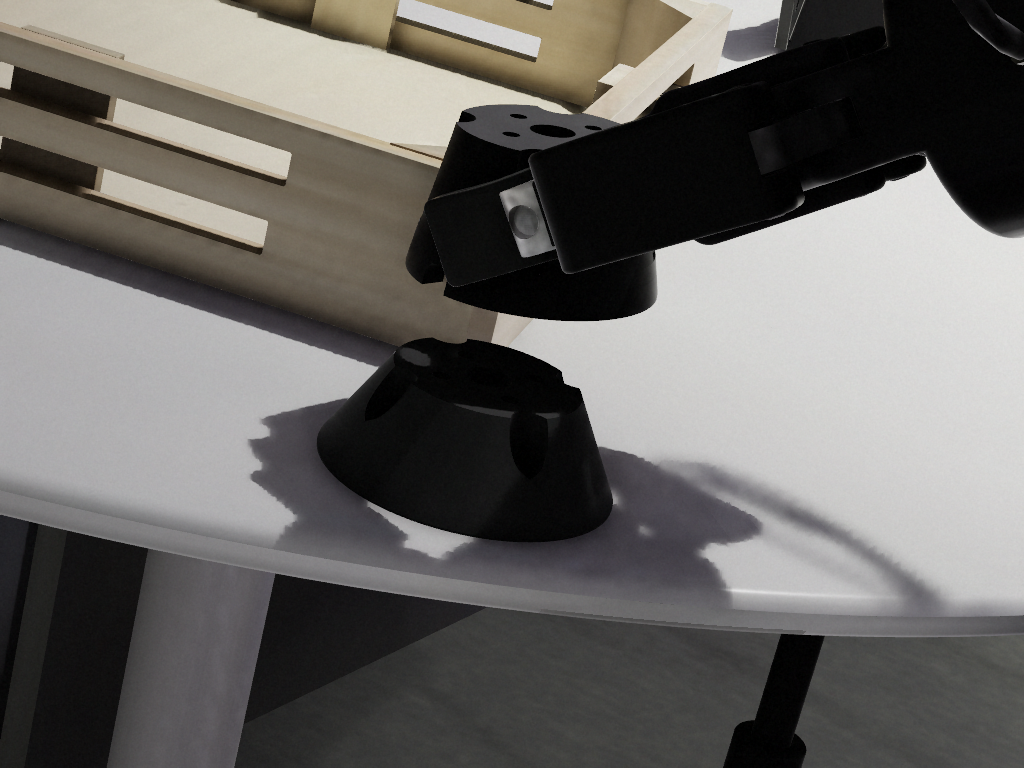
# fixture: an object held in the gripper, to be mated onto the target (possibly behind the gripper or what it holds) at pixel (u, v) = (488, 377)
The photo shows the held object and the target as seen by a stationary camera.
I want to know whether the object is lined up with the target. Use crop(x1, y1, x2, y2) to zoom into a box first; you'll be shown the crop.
crop(320, 0, 750, 430)
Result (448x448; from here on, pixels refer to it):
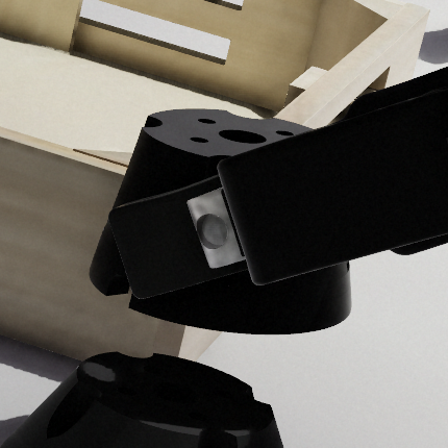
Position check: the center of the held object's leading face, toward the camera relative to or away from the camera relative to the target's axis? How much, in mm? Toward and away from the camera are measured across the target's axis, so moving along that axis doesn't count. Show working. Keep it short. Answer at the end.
Lower end at (220, 289), target at (175, 392)
Gap along the axis ≈ 20.8 mm
Pushed straight on, it lands at (200, 369)
Its miss has a component of 29.2 px away from the camera
Scale that way ≈ 1.51 px/mm
Offset = 29.2 / 1.51 = 19.3 mm
Final answer: 19.3 mm away
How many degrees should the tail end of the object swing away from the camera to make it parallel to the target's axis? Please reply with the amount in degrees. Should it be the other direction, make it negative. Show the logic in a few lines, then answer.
If it were straight, the object would be seen about 71° from end-on
It's seen about 72° from end-on
Its tail end leans 72 - 71 = 1° away from the camera, so its lower end points toward the camera
Final answer: -1
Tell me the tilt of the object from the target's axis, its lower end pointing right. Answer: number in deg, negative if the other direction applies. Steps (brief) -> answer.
Lower end at (220, 289)
30 mm back along its center line: (238, 167)
If it were straight, that would be at (249, 170)
The difference has a component of 12.3 px left
At about 4.31 px/mm, that's 12.3 / 4.31 = 2.9 mm
Its tail end leans asin(2.9 / 30) = 6° that way, so its lower end points right
Final answer: 6
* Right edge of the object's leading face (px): (351, 309)
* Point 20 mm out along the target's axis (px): (194, 313)
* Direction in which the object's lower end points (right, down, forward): [-0.13, 0.93, 0.34]
